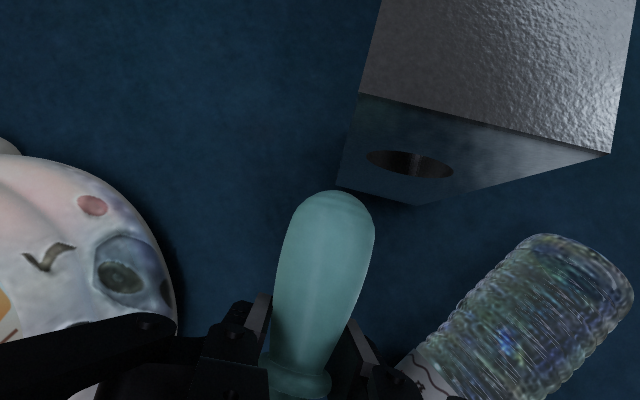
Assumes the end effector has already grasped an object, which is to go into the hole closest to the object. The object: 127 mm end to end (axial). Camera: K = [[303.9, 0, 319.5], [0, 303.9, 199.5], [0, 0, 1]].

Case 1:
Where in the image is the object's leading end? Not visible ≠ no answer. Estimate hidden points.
[342, 192]
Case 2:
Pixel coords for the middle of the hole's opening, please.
[408, 165]
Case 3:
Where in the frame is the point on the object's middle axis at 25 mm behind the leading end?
[326, 255]
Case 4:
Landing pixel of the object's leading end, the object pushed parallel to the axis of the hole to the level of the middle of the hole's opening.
[353, 151]
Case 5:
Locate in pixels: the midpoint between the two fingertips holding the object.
[298, 337]
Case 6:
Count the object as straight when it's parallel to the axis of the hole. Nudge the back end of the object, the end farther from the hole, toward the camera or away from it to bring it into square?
Away from it
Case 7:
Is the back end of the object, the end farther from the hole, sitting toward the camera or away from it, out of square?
Toward the camera
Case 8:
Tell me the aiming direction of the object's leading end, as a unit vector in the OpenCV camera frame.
[0.26, -0.93, 0.24]
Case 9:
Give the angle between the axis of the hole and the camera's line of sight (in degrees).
75
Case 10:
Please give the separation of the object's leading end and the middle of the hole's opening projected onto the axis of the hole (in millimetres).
17
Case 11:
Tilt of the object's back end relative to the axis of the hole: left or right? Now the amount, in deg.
0 deg
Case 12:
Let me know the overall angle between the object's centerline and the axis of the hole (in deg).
9
